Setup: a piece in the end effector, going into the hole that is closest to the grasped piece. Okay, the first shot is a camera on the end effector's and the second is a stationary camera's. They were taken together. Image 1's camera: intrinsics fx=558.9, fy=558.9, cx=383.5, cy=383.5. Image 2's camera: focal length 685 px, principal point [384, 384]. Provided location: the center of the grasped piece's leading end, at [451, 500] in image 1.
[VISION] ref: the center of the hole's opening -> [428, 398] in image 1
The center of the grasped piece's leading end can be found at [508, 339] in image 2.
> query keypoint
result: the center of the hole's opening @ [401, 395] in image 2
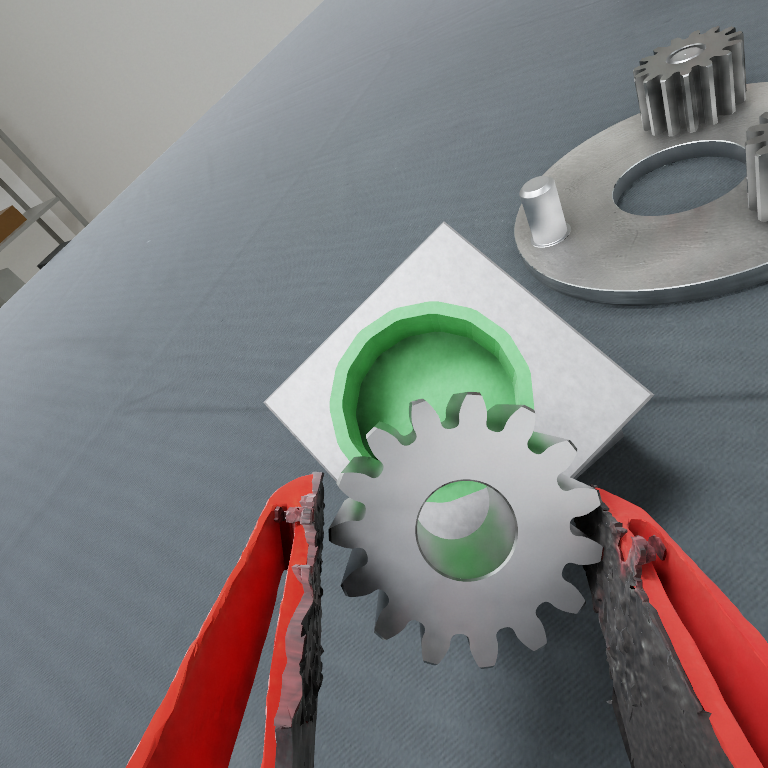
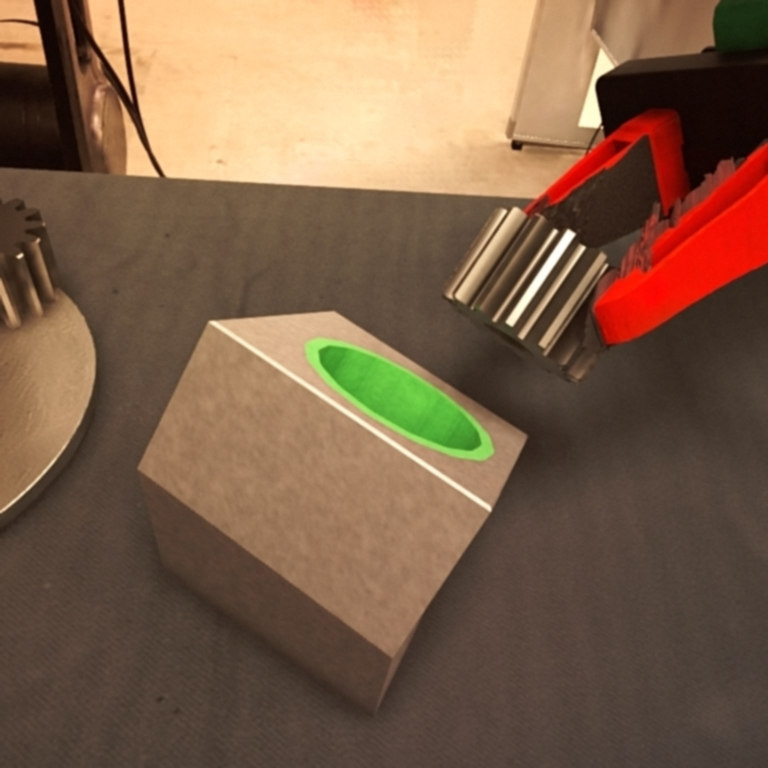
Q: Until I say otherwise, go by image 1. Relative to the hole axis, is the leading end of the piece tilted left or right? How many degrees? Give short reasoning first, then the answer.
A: Leading end at [451, 500]
20 mm back along its center line: [462, 522]
If it were straight, that would be at [443, 499]
The difference has a component of 18.4 px right
At about 6.14 px/mm, that's 18.4 / 6.14 = 3.0 mm
Its rear end leans asin(3.0 / 20) = 9° that way, so its leading end points left
Answer: left, 9°
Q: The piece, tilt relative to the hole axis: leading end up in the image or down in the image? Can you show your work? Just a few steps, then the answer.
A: Leading end at [451, 500]
20 mm back along its center line: [462, 522]
If it were straight, that would be at [443, 499]
The difference has a component of 22.6 px down in the image
At about 6.26 px/mm, that's 22.6 / 6.26 = 3.6 mm
Its rear end leans asin(3.6 / 20) = 10° that way, so its leading end points up in the image
Answer: up
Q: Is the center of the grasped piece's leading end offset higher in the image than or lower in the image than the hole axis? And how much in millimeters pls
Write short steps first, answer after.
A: Leading end at [451, 500], hole at [428, 398]
Gap along the axis ≈ 21.6 mm
Pushed straight in, it lands at [457, 501]
Its miss has a component of 103.6 px down in the image
Scale that way ≈ 4.14 px/mm
Offset = 103.6 / 4.14 = 25.0 mm
Answer: lower, 25.0 mm
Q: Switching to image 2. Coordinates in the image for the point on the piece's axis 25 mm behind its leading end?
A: [564, 257]
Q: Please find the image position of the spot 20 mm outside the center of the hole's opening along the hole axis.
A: [444, 322]
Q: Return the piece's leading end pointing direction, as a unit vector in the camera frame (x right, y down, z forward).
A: [-0.56, 0.83, 0.04]
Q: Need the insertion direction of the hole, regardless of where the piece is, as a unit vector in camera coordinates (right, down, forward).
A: [-0.48, 0.83, 0.27]
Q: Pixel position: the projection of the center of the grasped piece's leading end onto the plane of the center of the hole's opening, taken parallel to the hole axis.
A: [465, 409]
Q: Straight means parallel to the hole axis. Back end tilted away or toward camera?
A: away
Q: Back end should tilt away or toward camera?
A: toward
